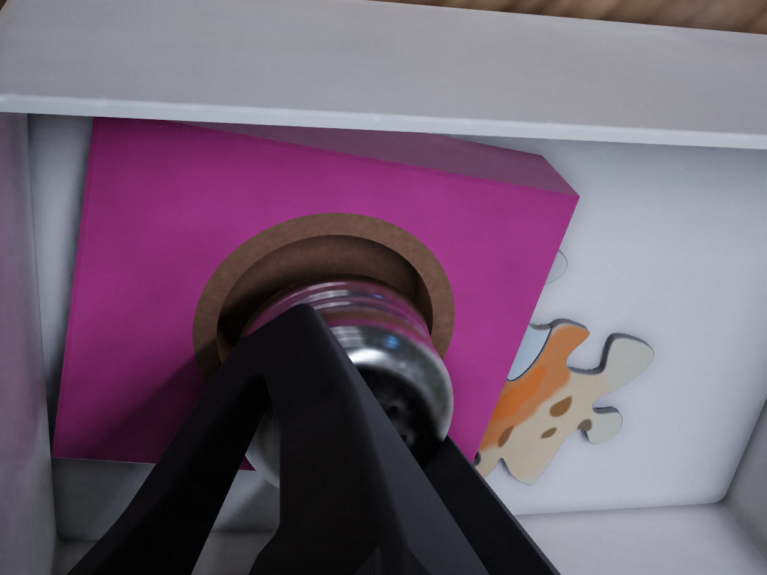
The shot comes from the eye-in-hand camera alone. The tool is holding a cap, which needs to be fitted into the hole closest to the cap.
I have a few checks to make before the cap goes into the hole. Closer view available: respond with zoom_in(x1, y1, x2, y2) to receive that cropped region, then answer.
zoom_in(80, 115, 540, 575)
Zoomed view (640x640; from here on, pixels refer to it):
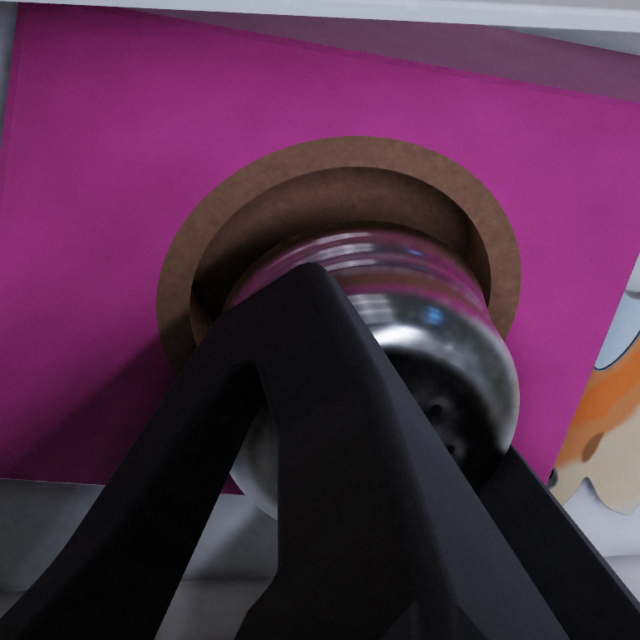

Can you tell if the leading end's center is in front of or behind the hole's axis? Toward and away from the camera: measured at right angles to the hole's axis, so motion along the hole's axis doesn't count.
Behind

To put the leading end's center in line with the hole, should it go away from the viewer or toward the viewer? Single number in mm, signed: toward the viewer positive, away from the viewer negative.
4.3

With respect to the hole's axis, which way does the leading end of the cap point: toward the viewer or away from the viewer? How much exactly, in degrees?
Toward, 1°

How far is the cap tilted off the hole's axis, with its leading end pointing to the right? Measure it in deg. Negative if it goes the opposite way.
2

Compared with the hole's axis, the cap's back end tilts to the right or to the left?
Left
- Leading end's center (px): (354, 335)
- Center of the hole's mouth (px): (343, 301)
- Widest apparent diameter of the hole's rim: 304 px
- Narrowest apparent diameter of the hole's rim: 249 px
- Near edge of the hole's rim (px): (308, 172)
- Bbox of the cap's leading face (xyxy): [216, 219, 485, 439]
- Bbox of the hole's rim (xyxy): [190, 167, 490, 421]
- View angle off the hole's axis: 34°
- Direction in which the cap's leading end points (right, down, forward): [-0.17, -0.52, 0.83]
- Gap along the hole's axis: 1.5 mm
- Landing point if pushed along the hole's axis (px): (352, 329)
